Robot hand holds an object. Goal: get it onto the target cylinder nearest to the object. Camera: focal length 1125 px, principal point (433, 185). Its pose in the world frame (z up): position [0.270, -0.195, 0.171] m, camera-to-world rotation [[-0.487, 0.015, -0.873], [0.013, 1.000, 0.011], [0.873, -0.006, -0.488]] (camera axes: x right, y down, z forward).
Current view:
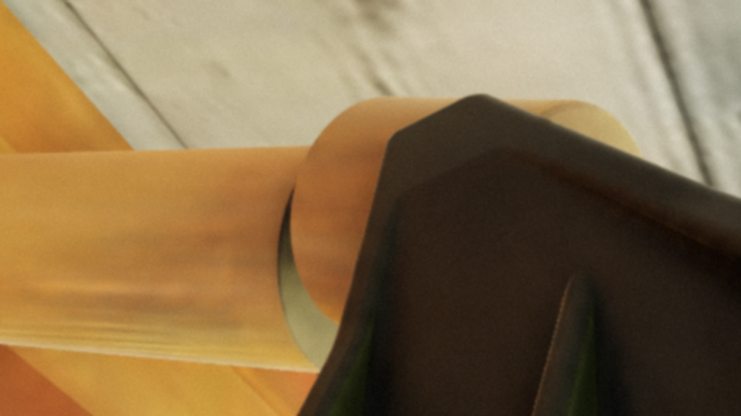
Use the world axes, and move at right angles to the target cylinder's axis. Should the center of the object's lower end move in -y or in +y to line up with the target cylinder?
+y
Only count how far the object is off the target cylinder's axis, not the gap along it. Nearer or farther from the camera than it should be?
nearer
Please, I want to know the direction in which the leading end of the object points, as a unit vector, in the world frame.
[-0.29, -0.07, -0.95]
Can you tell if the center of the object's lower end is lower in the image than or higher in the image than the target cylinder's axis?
Higher
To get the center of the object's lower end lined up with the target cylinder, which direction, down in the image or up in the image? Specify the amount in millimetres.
Down, 5.5 mm
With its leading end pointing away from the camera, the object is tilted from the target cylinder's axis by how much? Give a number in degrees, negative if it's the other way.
17
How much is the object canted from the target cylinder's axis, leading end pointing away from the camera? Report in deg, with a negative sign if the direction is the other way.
17
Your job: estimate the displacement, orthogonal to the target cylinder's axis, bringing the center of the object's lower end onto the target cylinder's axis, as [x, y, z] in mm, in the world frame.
[-5.7, 5.8, 0.0]
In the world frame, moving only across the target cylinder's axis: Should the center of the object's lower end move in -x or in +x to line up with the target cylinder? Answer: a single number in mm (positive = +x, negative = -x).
-5.7
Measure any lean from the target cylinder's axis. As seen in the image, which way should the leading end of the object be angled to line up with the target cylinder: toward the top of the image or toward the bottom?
bottom
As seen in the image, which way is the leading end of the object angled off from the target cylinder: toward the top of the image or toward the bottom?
top
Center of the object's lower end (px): (386, 216)
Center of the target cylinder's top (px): (348, 259)
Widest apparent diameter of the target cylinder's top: 230 px
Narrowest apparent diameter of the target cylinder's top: 127 px
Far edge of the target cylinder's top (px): (407, 258)
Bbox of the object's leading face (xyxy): [289, 96, 470, 334]
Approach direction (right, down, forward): [-0.87, 0.01, 0.49]
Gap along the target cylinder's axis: 9.4 mm
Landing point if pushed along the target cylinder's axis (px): (322, 215)
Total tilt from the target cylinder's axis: 18°
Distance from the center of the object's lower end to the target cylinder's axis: 8.1 mm
